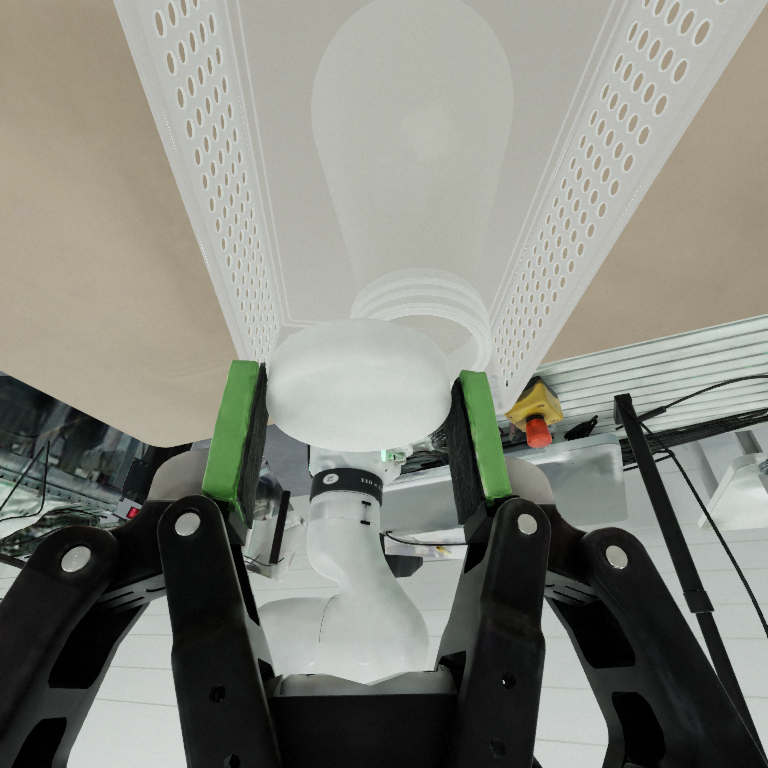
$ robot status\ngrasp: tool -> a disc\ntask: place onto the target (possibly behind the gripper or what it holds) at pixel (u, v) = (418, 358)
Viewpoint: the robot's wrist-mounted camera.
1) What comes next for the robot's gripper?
Swing the disc's back end 3° left and 2° closer to the camera, pivoting on its leading end. Move the disc 1.77 cm right. Then push it straight on.

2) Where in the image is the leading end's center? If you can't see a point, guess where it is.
(360, 375)

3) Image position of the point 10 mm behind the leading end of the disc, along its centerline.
(359, 403)

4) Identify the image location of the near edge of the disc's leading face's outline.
(354, 315)

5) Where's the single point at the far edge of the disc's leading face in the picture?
(363, 416)

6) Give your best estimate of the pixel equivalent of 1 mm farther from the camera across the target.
2.0

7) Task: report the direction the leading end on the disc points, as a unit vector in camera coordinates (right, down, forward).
[-0.03, -0.84, 0.54]

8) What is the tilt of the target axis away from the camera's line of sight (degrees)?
52

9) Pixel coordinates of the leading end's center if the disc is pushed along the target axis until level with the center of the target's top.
(361, 357)

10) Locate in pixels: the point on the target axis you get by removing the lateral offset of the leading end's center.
(418, 376)
